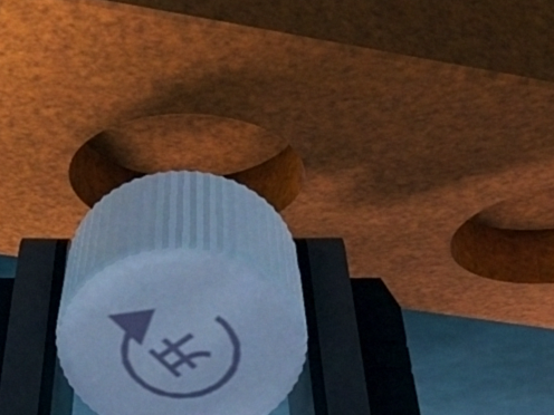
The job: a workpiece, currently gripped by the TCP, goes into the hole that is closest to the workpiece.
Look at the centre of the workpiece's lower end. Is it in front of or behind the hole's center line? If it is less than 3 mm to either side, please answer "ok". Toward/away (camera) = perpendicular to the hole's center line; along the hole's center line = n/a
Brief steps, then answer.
Leading end at (182, 270), hole at (185, 180)
Gap along the axis ≈ 19.7 mm
Pushed straight in, it lands at (184, 149)
Its miss has a component of 30.4 px toward the viewer
Scale that way ≈ 3.46 px/mm
Offset = 30.4 / 3.46 = 8.8 mm
Final answer: in front
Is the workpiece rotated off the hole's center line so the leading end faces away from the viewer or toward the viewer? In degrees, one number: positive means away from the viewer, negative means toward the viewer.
31
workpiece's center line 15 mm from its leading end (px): (180, 335)
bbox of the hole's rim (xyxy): [68, 113, 304, 234]
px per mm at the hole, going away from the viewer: 3.3
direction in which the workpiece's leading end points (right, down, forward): [0.06, -0.55, 0.83]
